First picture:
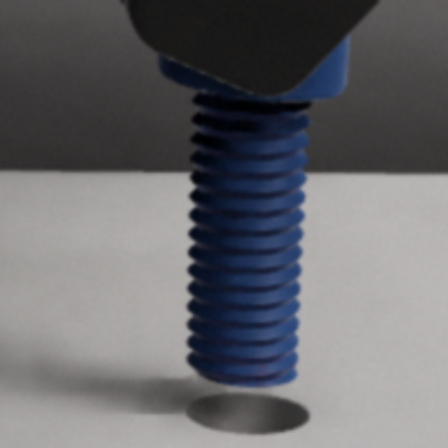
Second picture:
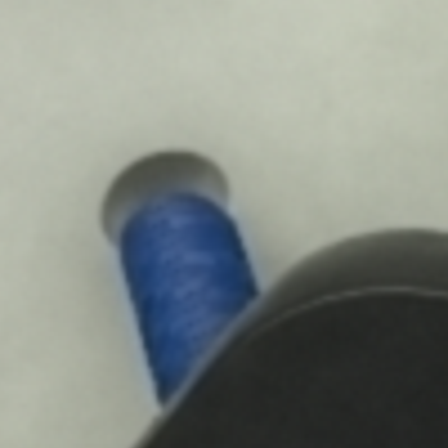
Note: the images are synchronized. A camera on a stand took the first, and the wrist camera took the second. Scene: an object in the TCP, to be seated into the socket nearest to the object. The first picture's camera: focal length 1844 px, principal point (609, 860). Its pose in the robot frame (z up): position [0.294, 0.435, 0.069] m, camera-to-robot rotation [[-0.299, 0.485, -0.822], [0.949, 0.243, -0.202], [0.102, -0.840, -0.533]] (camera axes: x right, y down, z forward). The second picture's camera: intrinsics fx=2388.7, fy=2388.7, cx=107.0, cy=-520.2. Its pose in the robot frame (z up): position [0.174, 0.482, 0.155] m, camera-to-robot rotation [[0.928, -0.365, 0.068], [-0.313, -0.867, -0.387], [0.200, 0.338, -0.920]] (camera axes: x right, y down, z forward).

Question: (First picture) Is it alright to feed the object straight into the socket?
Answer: Yes. It's lined up and straight, so slide it straight in.
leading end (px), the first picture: (242, 370)
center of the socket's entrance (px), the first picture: (247, 411)
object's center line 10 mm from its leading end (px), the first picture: (245, 234)
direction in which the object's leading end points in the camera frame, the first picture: [-0.13, 0.84, 0.52]
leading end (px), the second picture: (177, 241)
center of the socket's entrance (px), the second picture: (166, 208)
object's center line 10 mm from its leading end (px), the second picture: (209, 337)
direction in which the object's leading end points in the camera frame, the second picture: [-0.18, -0.32, 0.93]
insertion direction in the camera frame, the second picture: [-0.20, -0.34, 0.92]
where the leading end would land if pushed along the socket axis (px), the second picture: (167, 214)
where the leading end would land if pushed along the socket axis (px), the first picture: (242, 410)

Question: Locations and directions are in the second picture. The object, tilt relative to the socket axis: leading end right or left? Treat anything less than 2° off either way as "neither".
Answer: neither
